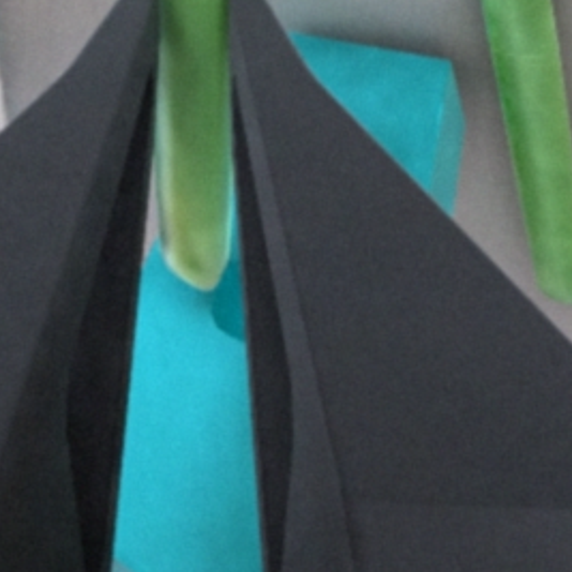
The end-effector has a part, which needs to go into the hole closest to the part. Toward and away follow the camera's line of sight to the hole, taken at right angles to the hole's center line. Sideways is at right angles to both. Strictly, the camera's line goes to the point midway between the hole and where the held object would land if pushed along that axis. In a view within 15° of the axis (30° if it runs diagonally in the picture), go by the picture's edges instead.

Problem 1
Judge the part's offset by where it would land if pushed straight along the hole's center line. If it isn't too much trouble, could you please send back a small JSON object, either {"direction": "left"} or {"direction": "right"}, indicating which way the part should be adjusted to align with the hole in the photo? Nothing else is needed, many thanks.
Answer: {"direction": "right"}
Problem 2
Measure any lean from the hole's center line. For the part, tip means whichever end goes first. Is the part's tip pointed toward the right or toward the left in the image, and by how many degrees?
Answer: Toward the left, 16°
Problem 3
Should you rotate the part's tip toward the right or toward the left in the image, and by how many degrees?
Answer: Toward the right, 16°
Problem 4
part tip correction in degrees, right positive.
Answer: 16
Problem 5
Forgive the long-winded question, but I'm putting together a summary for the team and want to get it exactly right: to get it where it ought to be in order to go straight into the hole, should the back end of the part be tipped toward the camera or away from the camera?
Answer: Away
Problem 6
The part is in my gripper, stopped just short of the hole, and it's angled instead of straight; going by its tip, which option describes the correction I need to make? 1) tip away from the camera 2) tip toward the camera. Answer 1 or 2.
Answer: 2
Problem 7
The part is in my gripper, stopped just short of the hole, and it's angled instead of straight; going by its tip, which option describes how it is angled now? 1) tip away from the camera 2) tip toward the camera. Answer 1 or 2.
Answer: 1
